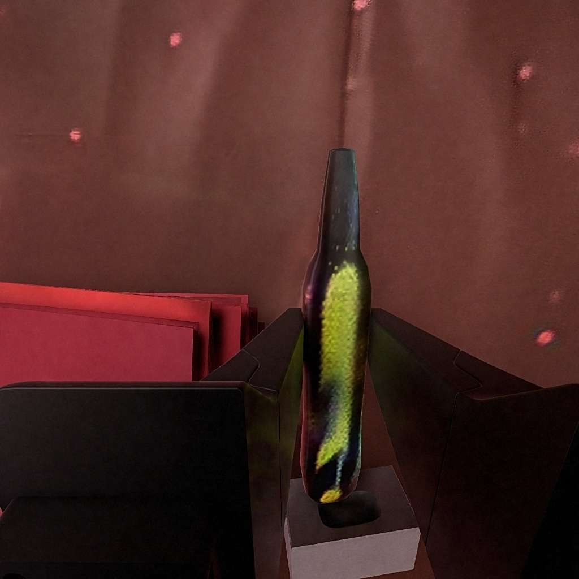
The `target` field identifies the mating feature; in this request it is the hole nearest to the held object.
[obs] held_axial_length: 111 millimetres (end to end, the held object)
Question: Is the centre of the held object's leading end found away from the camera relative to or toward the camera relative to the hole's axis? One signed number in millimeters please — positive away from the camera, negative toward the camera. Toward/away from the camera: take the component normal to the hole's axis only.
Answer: 0

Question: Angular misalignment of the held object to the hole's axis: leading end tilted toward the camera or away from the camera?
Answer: toward
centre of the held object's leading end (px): (328, 497)
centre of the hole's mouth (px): (349, 508)
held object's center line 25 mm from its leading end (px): (331, 439)
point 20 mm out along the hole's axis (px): (352, 466)
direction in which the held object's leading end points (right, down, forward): [0.01, 0.93, 0.36]
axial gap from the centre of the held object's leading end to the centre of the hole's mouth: 4 mm
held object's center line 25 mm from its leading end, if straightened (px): (331, 443)
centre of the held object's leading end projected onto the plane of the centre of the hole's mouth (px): (328, 504)
